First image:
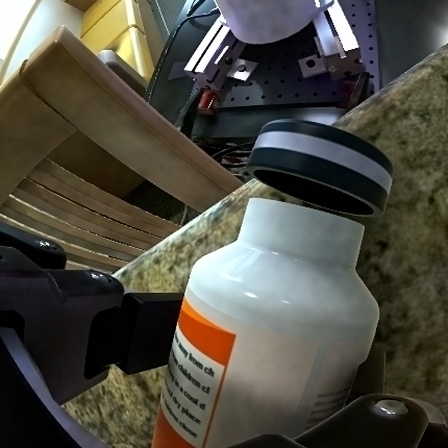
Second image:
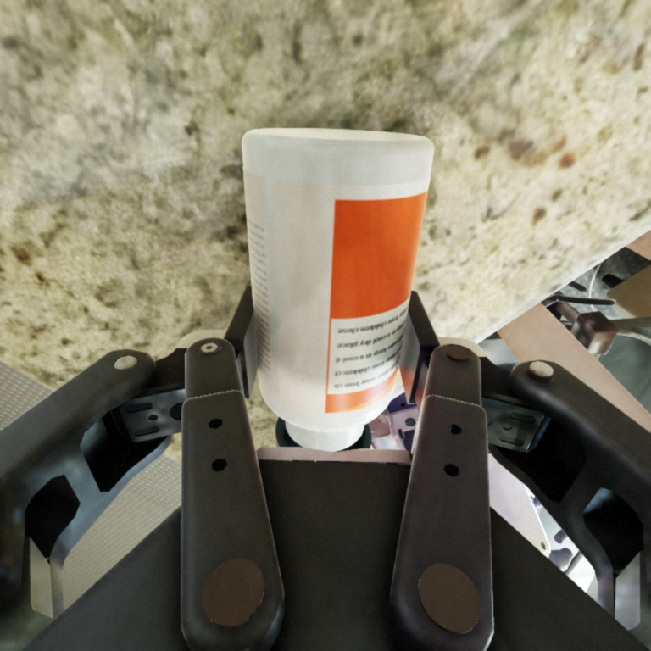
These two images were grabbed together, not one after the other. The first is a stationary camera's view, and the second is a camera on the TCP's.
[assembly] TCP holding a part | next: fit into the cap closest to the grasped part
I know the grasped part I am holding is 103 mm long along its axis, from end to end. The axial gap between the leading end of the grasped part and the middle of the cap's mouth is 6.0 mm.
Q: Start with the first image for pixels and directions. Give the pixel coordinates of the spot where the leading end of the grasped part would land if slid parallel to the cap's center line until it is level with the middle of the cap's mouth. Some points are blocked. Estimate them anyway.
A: [313, 194]
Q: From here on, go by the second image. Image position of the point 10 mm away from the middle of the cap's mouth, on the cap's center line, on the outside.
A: [327, 411]
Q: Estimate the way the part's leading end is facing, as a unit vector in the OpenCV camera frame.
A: [-0.04, 0.86, 0.51]
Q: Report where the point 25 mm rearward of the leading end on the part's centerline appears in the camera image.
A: [327, 371]
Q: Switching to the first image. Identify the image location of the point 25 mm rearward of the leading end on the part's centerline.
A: [282, 304]
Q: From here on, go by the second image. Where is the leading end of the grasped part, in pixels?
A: [324, 420]
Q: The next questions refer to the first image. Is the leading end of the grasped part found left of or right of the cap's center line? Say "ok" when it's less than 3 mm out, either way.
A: ok
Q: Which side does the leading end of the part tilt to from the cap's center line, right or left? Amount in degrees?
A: 5.0° left
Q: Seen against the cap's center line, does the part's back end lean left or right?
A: Right
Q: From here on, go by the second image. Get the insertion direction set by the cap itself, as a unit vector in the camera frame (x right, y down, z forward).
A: [-0.12, 0.85, 0.52]
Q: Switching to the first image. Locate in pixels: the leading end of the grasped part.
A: [306, 215]
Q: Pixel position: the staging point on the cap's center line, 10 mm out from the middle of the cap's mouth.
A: [300, 229]
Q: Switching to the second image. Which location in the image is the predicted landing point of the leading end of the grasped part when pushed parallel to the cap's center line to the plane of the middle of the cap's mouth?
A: [323, 431]
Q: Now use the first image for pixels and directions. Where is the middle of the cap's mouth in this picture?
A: [312, 194]
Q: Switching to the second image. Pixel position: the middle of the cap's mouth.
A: [324, 429]
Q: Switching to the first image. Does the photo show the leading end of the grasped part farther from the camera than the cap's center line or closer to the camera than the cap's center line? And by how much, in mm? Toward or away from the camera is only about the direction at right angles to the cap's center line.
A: 1.1 mm closer
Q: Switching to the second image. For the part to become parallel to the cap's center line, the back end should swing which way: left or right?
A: Right
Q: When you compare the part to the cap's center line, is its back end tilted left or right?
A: Left
